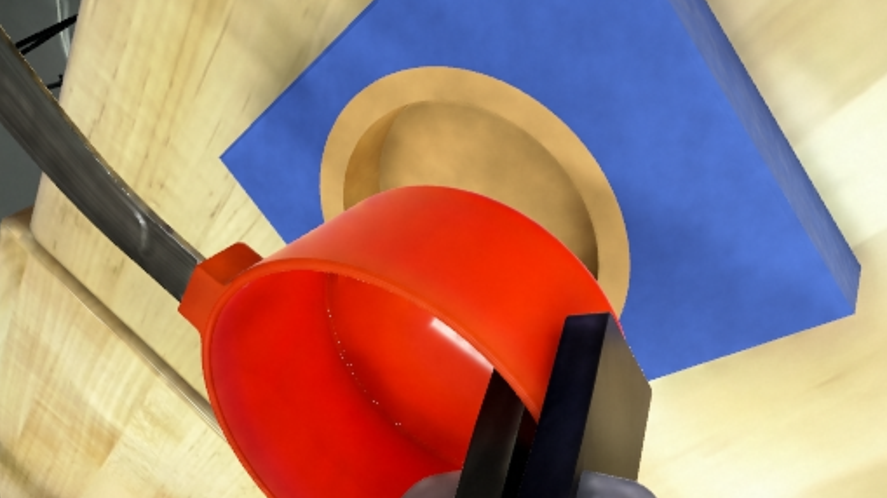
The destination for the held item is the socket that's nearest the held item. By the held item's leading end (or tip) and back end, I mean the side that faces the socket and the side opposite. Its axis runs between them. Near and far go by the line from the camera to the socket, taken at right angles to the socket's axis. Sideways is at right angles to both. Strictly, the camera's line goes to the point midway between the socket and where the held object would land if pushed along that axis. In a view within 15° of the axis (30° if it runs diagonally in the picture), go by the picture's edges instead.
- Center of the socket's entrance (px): x=462, y=242
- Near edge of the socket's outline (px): x=546, y=148
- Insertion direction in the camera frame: [0.43, -0.50, 0.75]
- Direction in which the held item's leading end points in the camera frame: [0.43, -0.49, 0.76]
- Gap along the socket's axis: 37.4 mm
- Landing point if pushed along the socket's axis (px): x=540, y=258
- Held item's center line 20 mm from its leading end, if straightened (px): x=417, y=402
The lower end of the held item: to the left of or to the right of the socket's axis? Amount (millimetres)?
16.7 mm right
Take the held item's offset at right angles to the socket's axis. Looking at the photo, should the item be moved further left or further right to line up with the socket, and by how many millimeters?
Further left, 16.7 mm
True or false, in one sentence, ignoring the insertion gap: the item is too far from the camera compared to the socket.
False, it is not too far from the camera.
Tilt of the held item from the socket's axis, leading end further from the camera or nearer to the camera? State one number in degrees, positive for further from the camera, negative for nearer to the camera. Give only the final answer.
0.7
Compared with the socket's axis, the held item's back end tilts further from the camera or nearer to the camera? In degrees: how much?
0.7 deg nearer
